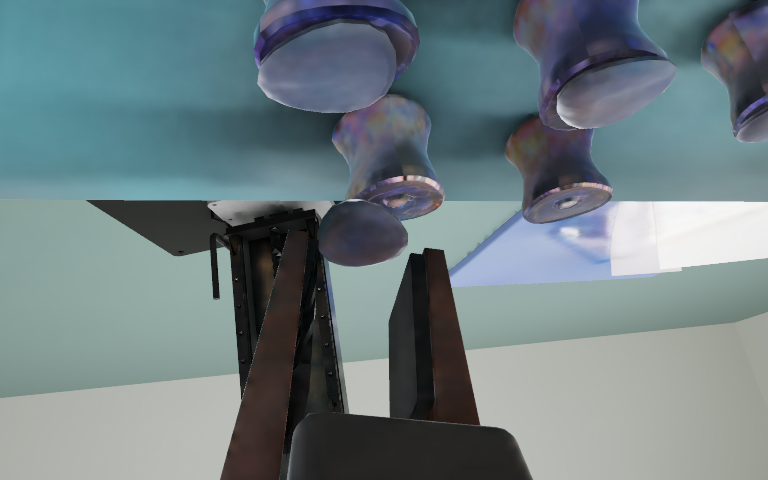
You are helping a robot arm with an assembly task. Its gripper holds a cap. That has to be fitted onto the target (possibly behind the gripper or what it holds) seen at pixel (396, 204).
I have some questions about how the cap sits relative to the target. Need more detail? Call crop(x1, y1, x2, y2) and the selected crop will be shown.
crop(240, 80, 520, 360)
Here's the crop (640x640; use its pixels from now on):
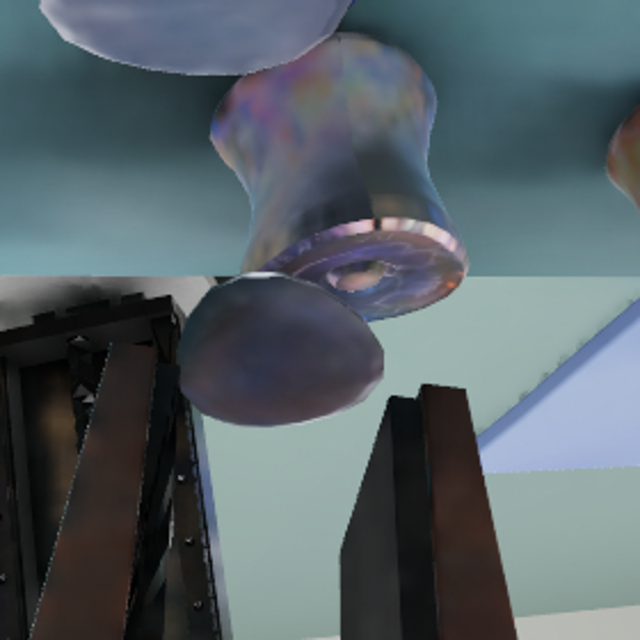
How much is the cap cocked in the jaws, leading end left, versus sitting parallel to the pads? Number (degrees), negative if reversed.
0
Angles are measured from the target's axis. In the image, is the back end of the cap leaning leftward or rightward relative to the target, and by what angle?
Leftward, 6°
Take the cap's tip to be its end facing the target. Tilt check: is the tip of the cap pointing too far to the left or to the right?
right
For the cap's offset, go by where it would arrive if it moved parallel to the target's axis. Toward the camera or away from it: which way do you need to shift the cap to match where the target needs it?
Away
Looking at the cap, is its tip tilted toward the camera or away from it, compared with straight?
away
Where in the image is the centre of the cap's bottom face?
[276, 351]
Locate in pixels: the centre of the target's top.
[358, 283]
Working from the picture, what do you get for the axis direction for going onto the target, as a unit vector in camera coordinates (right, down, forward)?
[-0.16, -0.92, 0.35]
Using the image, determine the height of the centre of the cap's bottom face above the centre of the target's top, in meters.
0.006
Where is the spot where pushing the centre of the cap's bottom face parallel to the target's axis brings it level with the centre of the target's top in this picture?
[266, 293]
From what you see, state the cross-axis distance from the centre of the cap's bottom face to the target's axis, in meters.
0.009
